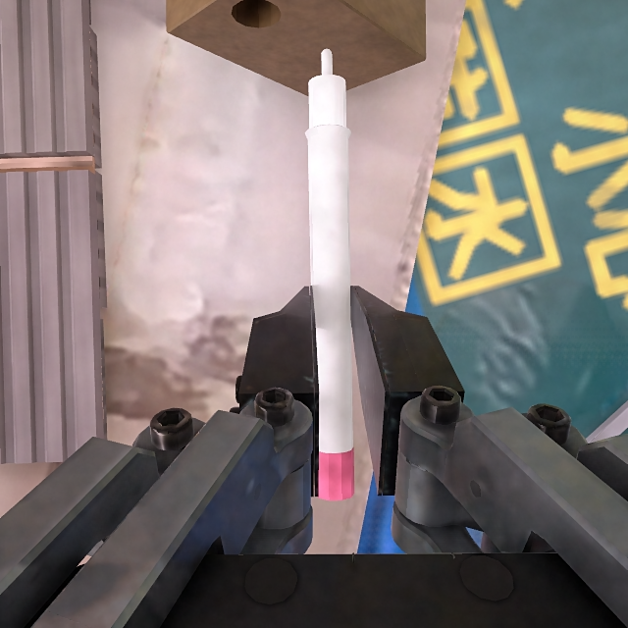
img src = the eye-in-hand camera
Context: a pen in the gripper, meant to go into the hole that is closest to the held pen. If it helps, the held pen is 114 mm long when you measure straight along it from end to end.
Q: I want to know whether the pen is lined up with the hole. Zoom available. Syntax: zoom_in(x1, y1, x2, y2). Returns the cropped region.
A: zoom_in(130, 0, 420, 290)
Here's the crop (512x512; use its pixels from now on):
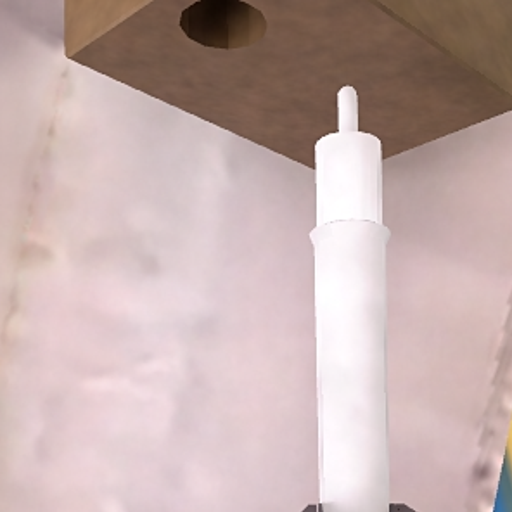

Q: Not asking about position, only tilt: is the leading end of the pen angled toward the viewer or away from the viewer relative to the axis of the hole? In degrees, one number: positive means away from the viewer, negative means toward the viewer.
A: -1.6

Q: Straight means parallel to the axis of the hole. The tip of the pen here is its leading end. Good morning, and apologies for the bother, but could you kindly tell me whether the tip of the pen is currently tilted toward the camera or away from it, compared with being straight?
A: Toward

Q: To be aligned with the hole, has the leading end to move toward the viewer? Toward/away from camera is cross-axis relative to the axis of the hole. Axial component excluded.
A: Yes

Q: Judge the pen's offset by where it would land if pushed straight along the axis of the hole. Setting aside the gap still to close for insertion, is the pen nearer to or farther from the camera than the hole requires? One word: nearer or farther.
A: farther
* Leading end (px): [347, 86]
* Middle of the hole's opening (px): [223, 24]
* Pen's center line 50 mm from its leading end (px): [353, 433]
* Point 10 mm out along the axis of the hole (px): [224, 94]
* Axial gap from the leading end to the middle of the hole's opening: 8 mm
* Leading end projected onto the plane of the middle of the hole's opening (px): [346, 34]
